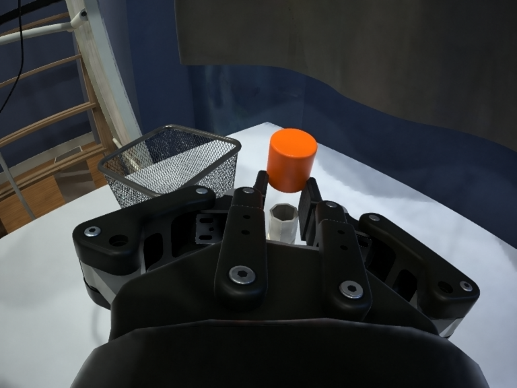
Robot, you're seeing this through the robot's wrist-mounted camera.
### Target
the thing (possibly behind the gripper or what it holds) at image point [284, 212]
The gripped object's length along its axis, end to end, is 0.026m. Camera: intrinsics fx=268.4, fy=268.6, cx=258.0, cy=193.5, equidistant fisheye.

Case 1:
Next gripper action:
Swing the gripped object's tail end 4.3 deg left and 10.6 deg away from the camera, pivoting on its lower end. Move the gripped object 1.6 mm away from the camera. Then slide it straight on.
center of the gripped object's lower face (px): [287, 178]
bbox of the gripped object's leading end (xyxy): [265, 163, 307, 194]
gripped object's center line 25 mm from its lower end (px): [293, 143]
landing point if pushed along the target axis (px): [283, 213]
